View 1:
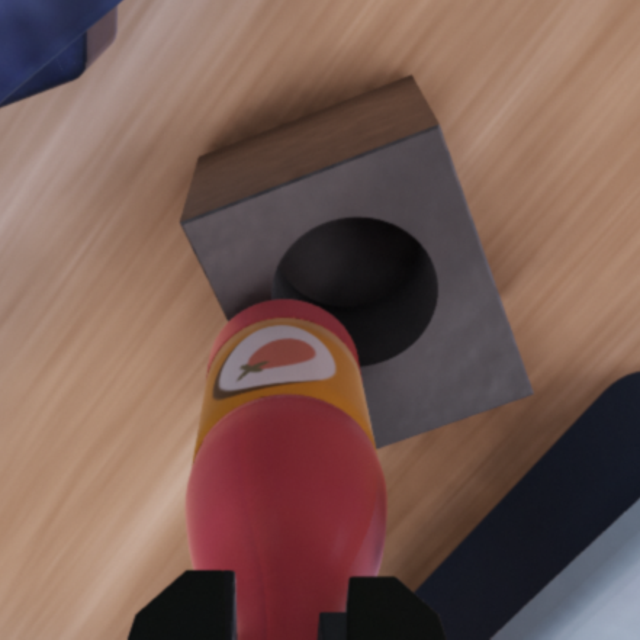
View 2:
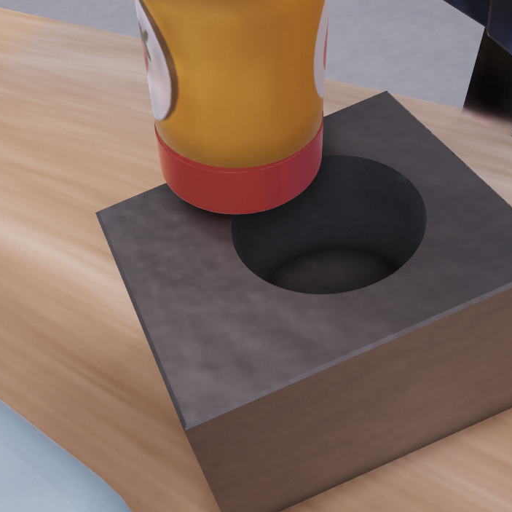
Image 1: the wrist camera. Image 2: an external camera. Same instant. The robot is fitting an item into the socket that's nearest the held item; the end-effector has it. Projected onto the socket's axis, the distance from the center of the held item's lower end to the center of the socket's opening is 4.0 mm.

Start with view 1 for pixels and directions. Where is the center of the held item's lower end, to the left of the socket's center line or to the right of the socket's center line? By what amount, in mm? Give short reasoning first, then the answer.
Leading end at (283, 366), socket at (355, 294)
Gap along the axis ≈ 4.0 mm
Pushed straight in, it lands at (283, 357)
Its miss has a component of 75.4 px to the left
Scale that way ≈ 4.5 px/mm
Offset = 75.4 / 4.5 = 16.8 mm
Answer: 16.8 mm left

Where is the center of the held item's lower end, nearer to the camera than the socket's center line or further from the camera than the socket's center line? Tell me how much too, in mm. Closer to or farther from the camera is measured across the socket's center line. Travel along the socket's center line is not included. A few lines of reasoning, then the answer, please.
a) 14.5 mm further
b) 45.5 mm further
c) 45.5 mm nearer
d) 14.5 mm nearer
View 1: leading end at (283, 366), socket at (355, 294)
View 2: leading end at (240, 161), socket at (325, 218)
Let g be the gap along the axis, d the offset away from view 1's camera, and s the offset to the right in view 1
s ≈ -16.8 mm
In view 1 it looks 13.3 mm out along the axis: 0.45 g + 0.89 d + 0.08 s = 13.3
In view 2 it looks 13.8 mm out along the axis: 0.69 g - 0.07 d - 0.72 s = 13.8
Solving: g = 3.9 mm, d = 14.5 mm
Answer: a

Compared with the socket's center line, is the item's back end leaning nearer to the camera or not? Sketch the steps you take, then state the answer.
Leading end at (283, 366)
50 mm back along its center line: (285, 490)
If it were straight, that would be at (282, 519)
The difference has a component of 27.5 px nearer to the camera
At about 4.79 px/mm, that's 27.5 / 4.79 = 5.7 mm
Its back end leans asin(5.7 / 50) = 7° that way, so its leading end points further from the camera
Answer: Yes

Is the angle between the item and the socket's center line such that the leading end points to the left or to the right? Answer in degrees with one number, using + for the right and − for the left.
-1
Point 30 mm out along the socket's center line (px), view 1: (366, 365)
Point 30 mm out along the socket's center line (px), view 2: (311, 91)
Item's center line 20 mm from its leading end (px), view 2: (235, 80)
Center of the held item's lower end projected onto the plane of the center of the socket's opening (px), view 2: (243, 175)
